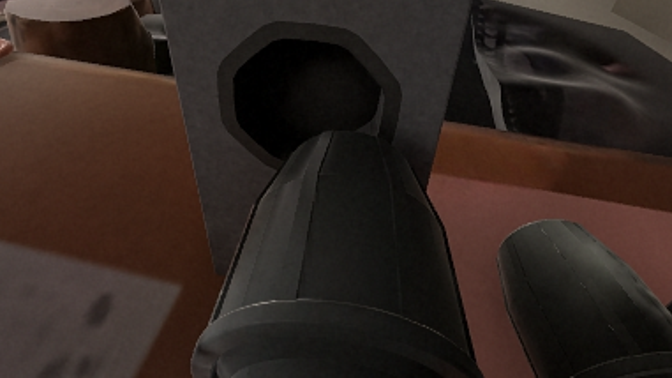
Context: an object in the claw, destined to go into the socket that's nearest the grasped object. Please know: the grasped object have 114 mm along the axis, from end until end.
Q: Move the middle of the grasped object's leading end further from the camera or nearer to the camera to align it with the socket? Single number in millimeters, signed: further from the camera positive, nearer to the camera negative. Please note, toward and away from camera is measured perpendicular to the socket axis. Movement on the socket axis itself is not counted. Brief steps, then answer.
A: Leading end at [348, 175], socket at [306, 108]
Gap along the axis ≈ 5.6 mm
Pushed straight in, it lands at [349, 161]
Its miss has a component of 44.7 px further from the camera
Scale that way ≈ 2.75 px/mm
Offset = 44.7 / 2.75 = 16.3 mm
Answer: -16.3
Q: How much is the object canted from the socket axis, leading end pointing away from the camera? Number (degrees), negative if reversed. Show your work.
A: If it were straight, the object would be seen about 46° from end-on
It's seen about 47° from end-on
Its rear end leans 47 - 46 = 1° further from the camera, so its leading end points nearer to the camera
Answer: -1
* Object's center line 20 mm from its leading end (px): [344, 244]
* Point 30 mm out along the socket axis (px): [281, 198]
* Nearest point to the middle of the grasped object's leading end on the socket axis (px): [303, 121]
